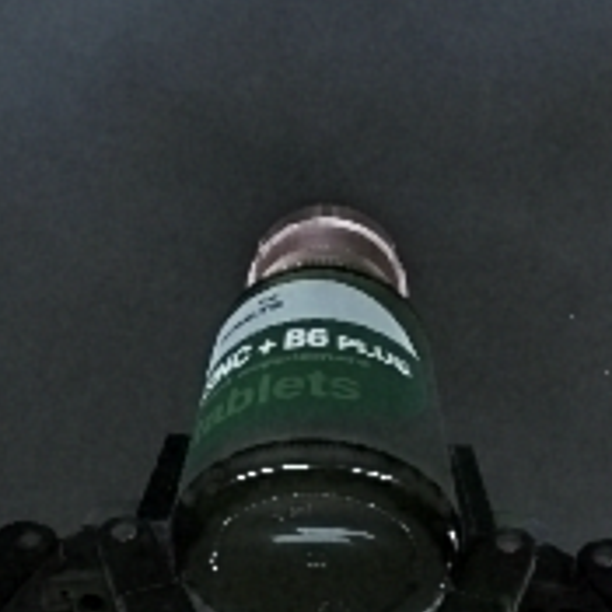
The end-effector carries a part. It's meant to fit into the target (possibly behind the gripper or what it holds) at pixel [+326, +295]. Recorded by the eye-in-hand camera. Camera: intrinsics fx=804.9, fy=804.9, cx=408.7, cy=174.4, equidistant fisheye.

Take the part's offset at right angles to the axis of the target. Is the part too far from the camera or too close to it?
Too far from the camera, by 4.2 mm.

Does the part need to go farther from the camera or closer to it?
Closer to the camera, by 4.2 mm.

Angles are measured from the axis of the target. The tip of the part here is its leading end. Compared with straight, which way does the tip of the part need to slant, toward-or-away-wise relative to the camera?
Away from the camera

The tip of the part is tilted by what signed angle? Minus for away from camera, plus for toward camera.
+6.0°

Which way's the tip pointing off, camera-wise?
Toward the camera.
